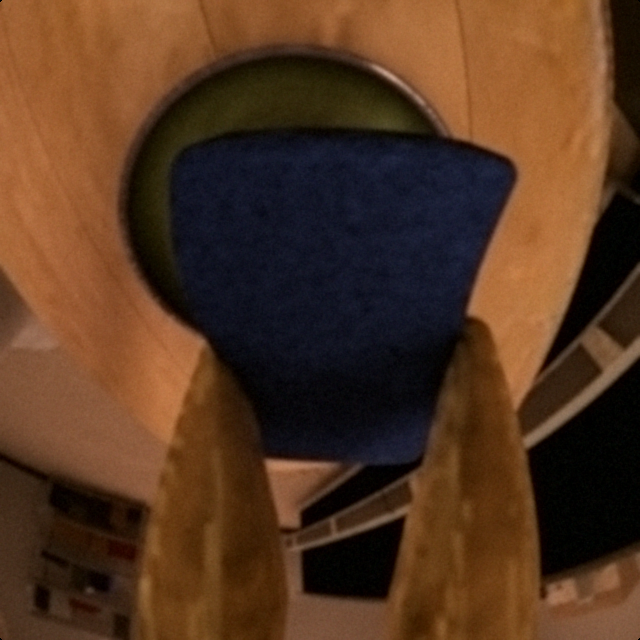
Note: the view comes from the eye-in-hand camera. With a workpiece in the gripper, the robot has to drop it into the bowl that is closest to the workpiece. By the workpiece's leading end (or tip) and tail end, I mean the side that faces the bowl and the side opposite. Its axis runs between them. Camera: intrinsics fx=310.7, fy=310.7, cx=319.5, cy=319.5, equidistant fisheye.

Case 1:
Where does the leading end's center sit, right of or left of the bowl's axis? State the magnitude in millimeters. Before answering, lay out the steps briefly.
Leading end at x=341, y=321, bowl at x=291, y=241
Gap along the axis ≈ 82.5 mm
Pushed straight in, it lands at x=324, y=213
Its miss has a component of 34.8 px right
Scale that way ≈ 1.85 px/mm
Offset = 34.8 / 1.85 = 18.8 mm
Answer: right, 18.8 mm
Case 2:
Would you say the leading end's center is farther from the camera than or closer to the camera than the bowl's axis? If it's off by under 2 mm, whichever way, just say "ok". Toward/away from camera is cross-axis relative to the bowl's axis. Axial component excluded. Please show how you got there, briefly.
Leading end at x=341, y=321, bowl at x=291, y=241
Gap along the axis ≈ 82.5 mm
Pushed straight in, it lands at x=324, y=213
Its miss has a component of 26.7 px closer to the camera
Scale that way ≈ 1.64 px/mm
Offset = 26.7 / 1.64 = 16.3 mm
Answer: closer
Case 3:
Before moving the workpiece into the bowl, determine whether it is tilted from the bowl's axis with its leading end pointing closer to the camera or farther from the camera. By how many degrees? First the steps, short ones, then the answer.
If it were straight, the workpiece would be seen about 44° from end-on
It's seen about 39° from end-on
Its tail end leans 44 - 39 = 5° closer to the camera, so its leading end points farther from the camera
Answer: farther, 5°
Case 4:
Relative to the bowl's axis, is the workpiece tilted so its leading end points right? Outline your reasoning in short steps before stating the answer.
Leading end at x=341, y=321
20 mm back along its center line: x=341, y=369
If it were straight, that would be at x=348, y=372
The difference has a component of 6.9 px left
At about 3.72 px/mm, that's 6.9 / 3.72 = 1.9 mm
Its tail end leans asin(1.9 / 20) = 5° that way, so its leading end points right
Answer: yes
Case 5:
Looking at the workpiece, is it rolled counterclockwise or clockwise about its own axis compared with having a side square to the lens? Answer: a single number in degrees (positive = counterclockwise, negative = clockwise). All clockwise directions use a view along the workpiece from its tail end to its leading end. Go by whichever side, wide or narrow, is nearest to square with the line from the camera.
+1
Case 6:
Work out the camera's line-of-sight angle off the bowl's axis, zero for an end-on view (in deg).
29°
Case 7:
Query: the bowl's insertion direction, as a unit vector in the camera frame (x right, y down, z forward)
[-0.05, -0.68, 0.73]
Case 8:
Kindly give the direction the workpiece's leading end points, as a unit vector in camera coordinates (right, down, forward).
[0.04, -0.63, 0.77]
